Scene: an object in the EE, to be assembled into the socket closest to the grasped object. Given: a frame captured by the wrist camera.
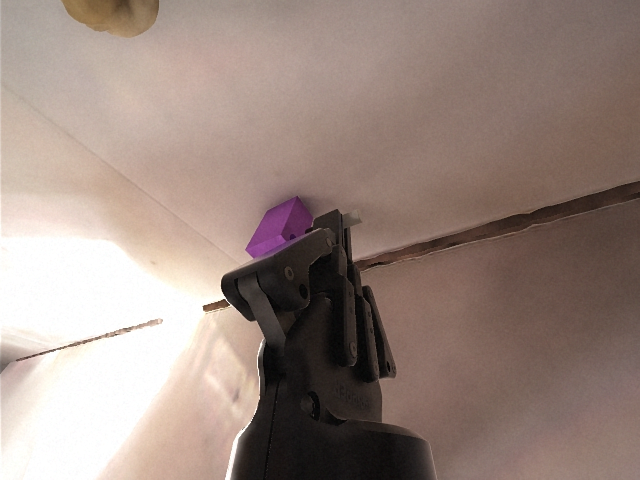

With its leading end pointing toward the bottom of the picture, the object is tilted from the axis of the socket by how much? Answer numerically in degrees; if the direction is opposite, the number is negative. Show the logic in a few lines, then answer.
Leading end at (308, 235)
30 mm back along its center line: (341, 221)
If it were straight, that would be at (341, 221)
The difference has a component of 0.1 px toward the top of the picture
At about 1.37 px/mm, that's 0.1 / 1.37 = 0.1 mm
Its rear end leans asin(0.1 / 30) = 0° that way
Final answer: 0
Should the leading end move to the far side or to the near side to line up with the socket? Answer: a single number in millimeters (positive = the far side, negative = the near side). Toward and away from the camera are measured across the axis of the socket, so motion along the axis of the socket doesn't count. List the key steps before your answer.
Leading end at (308, 235), socket at (294, 240)
Gap along the axis ≈ 16.0 mm
Pushed straight in, it lands at (292, 241)
Its miss has a component of 2.1 px to the near side
Scale that way ≈ 0.66 px/mm
Offset = 2.1 / 0.66 = 3.2 mm
Final answer: +3.2
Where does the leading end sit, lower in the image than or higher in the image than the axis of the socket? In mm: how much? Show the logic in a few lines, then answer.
Leading end at (308, 235), socket at (294, 240)
Gap along the axis ≈ 16.0 mm
Pushed straight in, it lands at (292, 241)
Its miss has a component of 0.5 px toward the bottom of the picture
Scale that way ≈ 1.22 px/mm
Offset = 0.5 / 1.22 = 0.4 mm
Final answer: lower, 0.4 mm
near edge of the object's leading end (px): (305, 236)
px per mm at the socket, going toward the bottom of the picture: 1.2
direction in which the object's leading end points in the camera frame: [-0.84, 0.32, 0.44]
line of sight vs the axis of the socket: 58°
